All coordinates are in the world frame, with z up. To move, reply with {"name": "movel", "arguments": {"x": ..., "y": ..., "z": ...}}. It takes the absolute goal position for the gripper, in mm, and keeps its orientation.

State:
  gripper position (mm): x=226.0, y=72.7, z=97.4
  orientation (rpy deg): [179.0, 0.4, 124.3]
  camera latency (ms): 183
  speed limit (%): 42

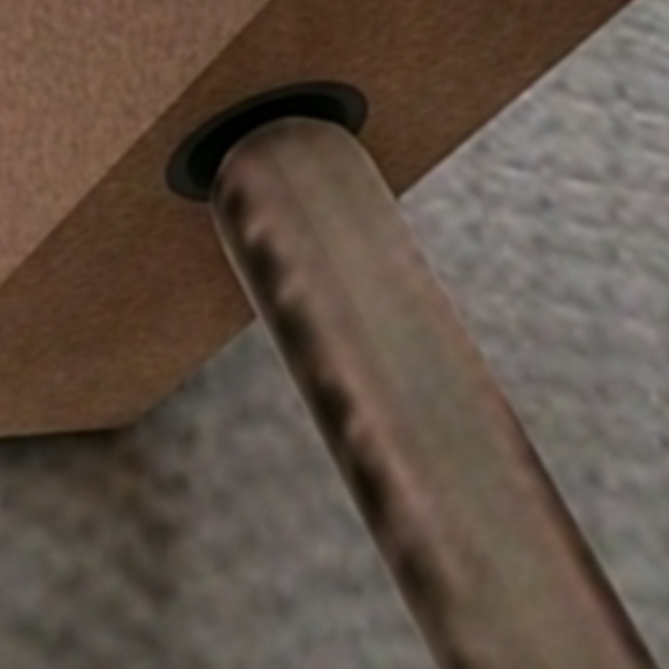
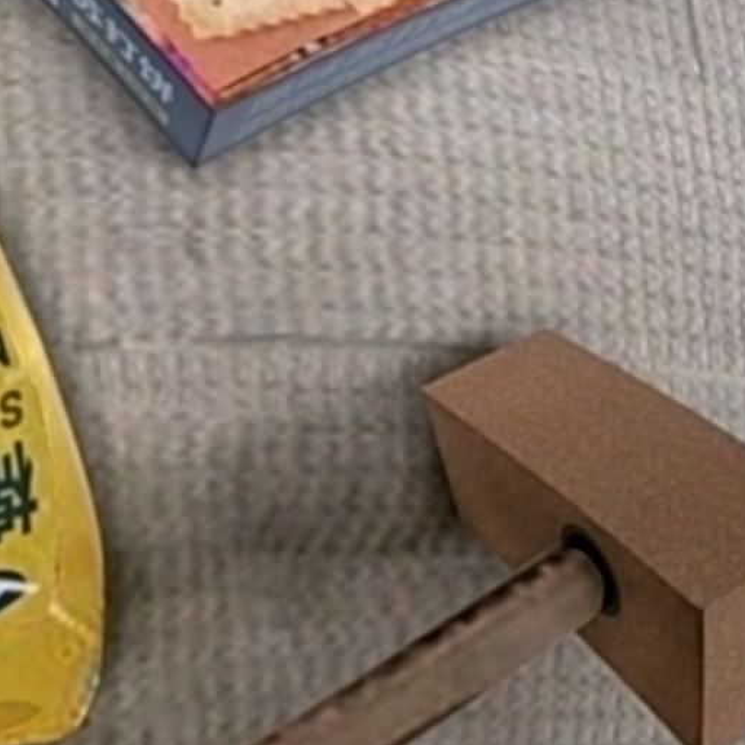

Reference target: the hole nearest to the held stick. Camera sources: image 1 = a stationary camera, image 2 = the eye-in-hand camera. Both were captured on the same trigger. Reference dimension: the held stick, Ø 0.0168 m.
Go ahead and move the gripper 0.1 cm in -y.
{"name": "movel", "arguments": {"x": 226.0, "y": 71.7, "z": 97.4}}
